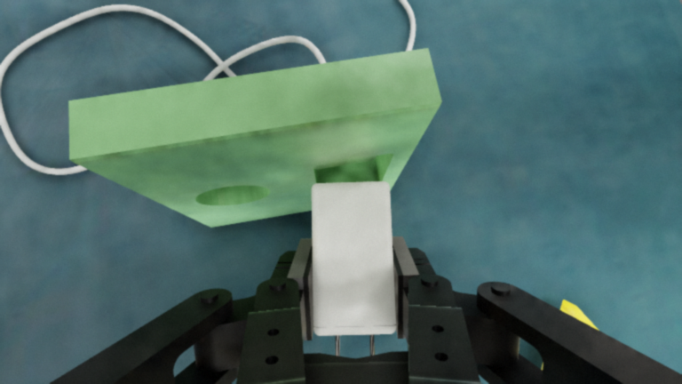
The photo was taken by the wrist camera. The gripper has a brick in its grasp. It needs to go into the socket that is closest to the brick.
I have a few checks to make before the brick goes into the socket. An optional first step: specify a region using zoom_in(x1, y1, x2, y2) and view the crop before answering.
zoom_in(210, 80, 490, 360)
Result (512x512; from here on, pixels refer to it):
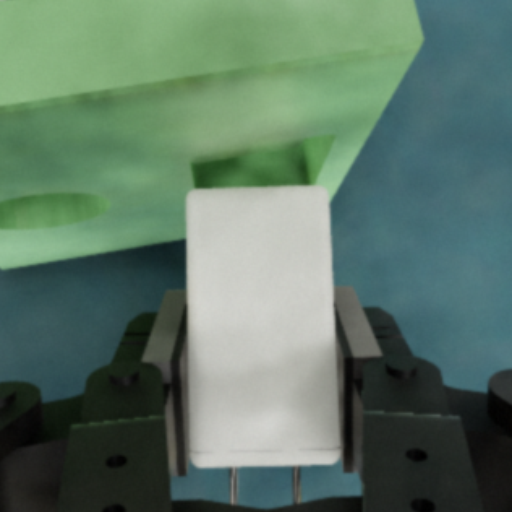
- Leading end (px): (256, 202)
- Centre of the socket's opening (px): (258, 177)
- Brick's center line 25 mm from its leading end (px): (260, 320)
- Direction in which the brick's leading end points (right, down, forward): [-0.03, -0.99, 0.15]
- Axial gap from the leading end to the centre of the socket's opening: 6.0 mm
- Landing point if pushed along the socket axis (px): (251, 176)

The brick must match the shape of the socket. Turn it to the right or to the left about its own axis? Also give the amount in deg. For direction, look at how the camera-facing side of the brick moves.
3 degrees right

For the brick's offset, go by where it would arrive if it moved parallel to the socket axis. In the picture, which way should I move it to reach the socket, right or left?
right

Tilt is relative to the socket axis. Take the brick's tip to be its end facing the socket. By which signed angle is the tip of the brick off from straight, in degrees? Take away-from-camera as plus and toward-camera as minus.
-4°

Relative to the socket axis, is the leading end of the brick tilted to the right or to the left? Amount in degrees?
9 degrees right

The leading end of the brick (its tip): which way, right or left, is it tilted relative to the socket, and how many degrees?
Right, 9°
